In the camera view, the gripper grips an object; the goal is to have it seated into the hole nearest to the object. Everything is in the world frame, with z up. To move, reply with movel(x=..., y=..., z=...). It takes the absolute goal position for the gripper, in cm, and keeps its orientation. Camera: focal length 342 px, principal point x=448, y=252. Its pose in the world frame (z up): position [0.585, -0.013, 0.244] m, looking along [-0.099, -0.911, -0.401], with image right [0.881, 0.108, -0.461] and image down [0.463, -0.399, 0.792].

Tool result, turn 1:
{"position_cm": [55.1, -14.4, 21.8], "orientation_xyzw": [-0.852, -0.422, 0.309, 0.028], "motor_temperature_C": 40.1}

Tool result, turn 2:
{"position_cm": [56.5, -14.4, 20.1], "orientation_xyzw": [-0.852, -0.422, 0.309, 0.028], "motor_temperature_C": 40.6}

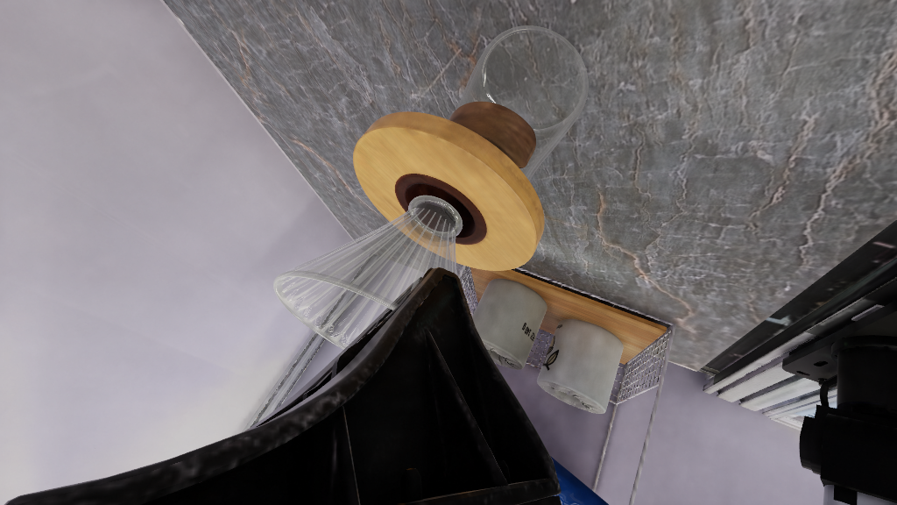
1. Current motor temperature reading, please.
40.6 C

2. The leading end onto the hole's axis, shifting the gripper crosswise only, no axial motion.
movel(x=56.5, y=-14.8, z=20.1)

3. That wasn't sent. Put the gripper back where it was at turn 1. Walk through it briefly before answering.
Now at [56.5, -14.4, 20.1]
Move by [-1.4, 0.0, 1.7]
x: 56.5 - 1.4 = 55.1
y: -14.4 + 0.0 = -14.4
z: 20.1 + 1.7 = 21.8
Answer: movel(x=55.1, y=-14.4, z=21.8)

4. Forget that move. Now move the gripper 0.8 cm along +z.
movel(x=56.5, y=-14.4, z=20.9)
